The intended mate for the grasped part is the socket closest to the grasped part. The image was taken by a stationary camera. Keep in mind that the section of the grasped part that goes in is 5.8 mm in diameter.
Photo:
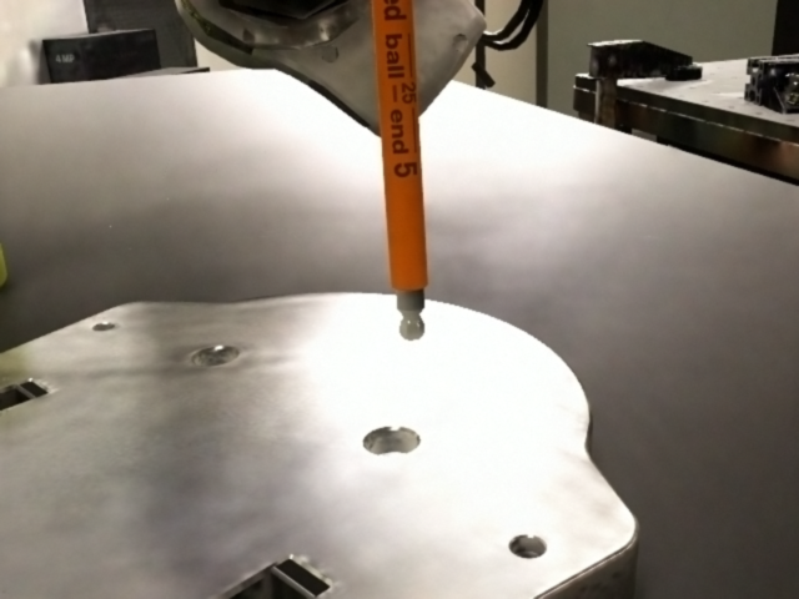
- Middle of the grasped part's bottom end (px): x=412, y=338
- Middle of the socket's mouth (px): x=391, y=440
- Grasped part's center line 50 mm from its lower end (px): x=398, y=93
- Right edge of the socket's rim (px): x=418, y=439
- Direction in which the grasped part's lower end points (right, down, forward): [0.06, 0.96, 0.28]
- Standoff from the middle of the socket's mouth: 26.7 mm
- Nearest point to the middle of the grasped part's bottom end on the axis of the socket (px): x=385, y=332
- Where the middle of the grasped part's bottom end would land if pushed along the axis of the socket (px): x=417, y=448
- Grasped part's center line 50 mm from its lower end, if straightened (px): x=402, y=95
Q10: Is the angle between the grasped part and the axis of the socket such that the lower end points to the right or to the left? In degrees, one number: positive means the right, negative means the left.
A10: 1
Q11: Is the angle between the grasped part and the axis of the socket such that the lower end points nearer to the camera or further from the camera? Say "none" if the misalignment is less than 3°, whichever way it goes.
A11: Nearer
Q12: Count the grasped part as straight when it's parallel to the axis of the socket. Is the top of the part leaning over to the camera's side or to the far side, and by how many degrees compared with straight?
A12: To the far side, 5 degrees.
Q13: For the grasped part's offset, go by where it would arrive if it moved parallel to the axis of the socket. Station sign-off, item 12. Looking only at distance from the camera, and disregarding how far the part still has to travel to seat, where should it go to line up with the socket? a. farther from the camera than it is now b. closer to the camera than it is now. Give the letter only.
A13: a
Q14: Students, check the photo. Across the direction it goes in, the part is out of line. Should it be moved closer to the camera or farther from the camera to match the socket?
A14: Farther
